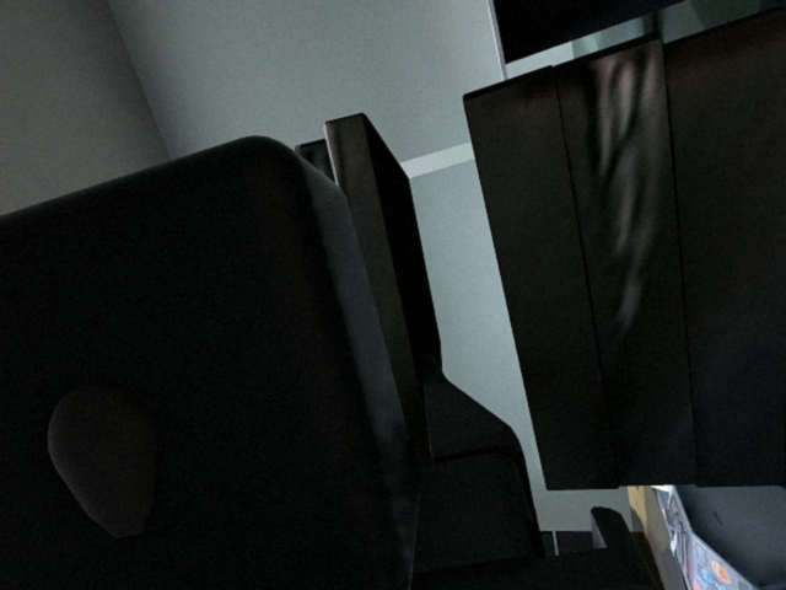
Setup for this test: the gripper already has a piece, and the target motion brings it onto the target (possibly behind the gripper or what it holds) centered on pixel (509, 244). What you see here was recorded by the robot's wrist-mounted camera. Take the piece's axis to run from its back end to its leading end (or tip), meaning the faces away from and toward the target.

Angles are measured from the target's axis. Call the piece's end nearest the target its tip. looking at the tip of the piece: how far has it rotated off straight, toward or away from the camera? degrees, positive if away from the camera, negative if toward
+11°
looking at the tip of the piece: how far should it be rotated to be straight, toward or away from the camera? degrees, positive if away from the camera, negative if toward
-11°
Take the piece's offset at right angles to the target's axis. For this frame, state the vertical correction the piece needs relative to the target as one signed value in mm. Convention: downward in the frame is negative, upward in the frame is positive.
+14 mm
